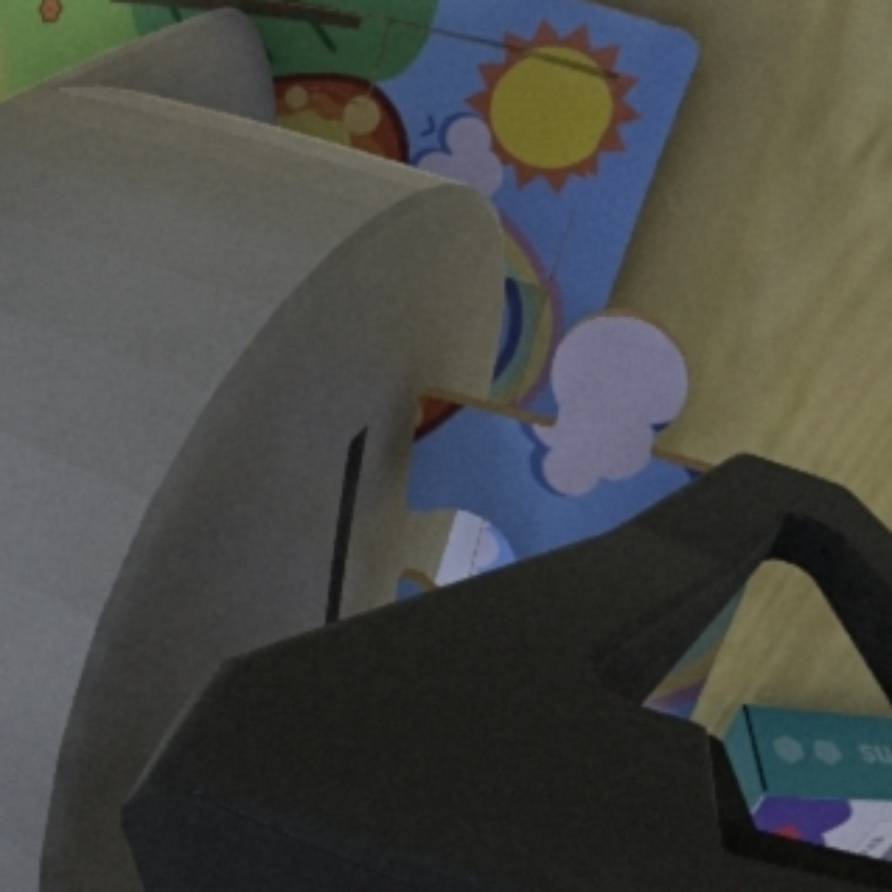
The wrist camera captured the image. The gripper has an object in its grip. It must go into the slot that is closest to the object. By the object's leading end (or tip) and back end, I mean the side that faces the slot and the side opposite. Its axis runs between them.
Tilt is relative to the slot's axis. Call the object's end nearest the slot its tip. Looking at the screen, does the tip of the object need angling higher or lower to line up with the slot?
Higher
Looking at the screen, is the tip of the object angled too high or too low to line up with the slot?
Too low
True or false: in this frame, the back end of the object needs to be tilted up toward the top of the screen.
False
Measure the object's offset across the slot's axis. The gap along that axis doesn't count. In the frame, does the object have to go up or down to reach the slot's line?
It has to go down in the frame.
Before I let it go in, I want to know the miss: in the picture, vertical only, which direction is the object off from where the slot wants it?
Up
